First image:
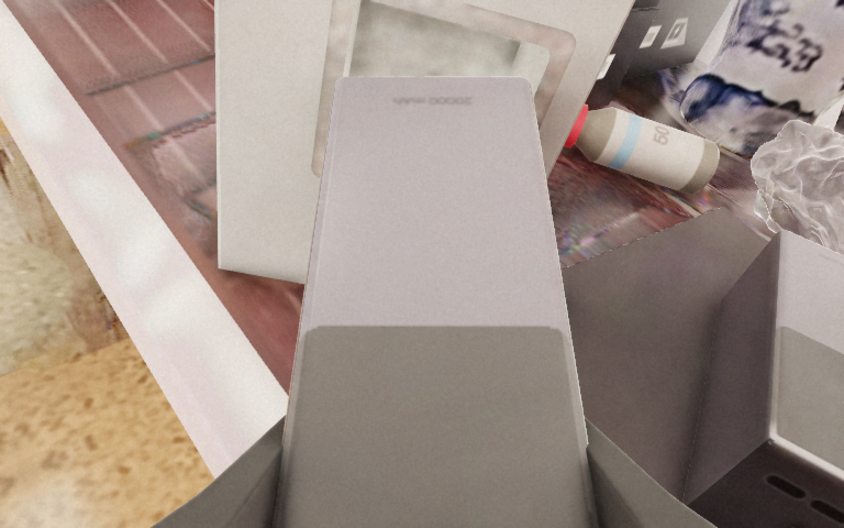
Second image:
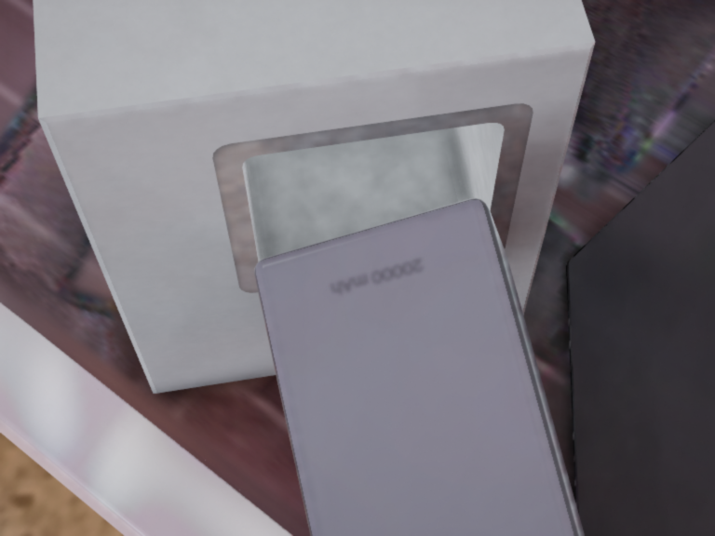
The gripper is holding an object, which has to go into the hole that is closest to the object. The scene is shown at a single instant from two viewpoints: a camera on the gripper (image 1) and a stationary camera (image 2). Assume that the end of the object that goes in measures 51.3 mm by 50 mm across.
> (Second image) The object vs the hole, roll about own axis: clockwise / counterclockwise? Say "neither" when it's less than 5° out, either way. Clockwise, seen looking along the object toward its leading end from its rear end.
counterclockwise
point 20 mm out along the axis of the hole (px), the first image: x=431, y=148
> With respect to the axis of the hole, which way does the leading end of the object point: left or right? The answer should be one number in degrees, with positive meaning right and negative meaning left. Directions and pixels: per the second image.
-2
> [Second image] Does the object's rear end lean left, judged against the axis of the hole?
no
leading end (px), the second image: x=386, y=253
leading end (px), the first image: x=431, y=142
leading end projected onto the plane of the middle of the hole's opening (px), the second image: x=378, y=215
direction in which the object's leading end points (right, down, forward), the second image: [-0.22, -0.94, 0.27]
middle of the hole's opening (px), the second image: x=373, y=207
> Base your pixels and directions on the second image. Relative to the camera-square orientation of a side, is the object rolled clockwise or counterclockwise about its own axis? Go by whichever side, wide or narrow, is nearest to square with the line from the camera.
counterclockwise
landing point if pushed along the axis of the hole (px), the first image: x=431, y=125
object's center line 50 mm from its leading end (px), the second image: x=439, y=469
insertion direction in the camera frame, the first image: [0.02, -0.69, 0.72]
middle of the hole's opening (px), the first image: x=431, y=112
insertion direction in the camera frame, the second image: [-0.16, -0.87, 0.47]
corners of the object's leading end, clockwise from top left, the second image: x=250, y=258, x=481, y=191, x=503, y=249, x=308, y=304
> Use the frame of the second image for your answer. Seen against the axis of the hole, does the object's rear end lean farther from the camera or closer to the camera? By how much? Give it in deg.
farther, 12°
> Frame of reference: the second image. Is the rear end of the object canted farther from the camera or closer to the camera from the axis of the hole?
farther
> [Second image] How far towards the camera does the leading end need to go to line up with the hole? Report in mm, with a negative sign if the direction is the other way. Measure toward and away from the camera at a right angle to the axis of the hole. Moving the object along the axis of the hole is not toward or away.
+4.1
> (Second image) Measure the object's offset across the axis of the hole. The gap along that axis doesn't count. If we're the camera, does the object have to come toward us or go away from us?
toward us
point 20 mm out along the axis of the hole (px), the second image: x=389, y=283
